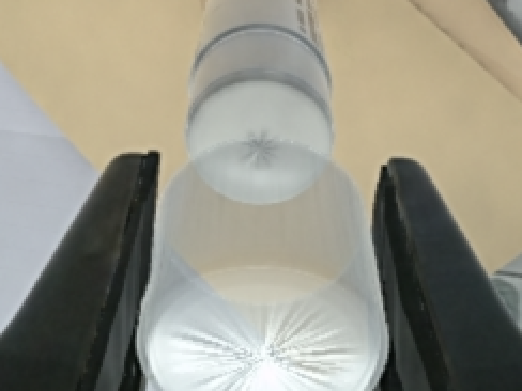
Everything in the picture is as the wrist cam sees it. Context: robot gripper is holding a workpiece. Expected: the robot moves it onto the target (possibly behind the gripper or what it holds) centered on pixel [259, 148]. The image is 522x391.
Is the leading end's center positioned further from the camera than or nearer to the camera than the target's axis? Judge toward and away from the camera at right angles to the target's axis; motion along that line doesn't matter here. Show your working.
Leading end at (262, 226), target at (259, 148)
Gap along the axis ≈ 27.3 mm
Pushed straight on, it lands at (262, 136)
Its miss has a component of 12.2 px nearer to the camera
Scale that way ≈ 5.85 px/mm
Offset = 12.2 / 5.85 = 2.1 mm
=> nearer
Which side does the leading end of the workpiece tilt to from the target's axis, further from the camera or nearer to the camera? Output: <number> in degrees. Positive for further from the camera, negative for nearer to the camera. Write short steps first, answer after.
Leading end at (262, 226)
20 mm back along its center line: (262, 326)
If it were straight, that would be at (262, 320)
The difference has a component of 6.3 px further from the camera
At about 7.34 px/mm, that's 6.3 / 7.34 = 0.9 mm
Its back end leans asin(0.9 / 20) = 3° that way, so its leading end points nearer to the camera
=> -3
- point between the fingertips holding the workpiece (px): (264, 200)
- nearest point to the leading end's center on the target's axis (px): (258, 240)
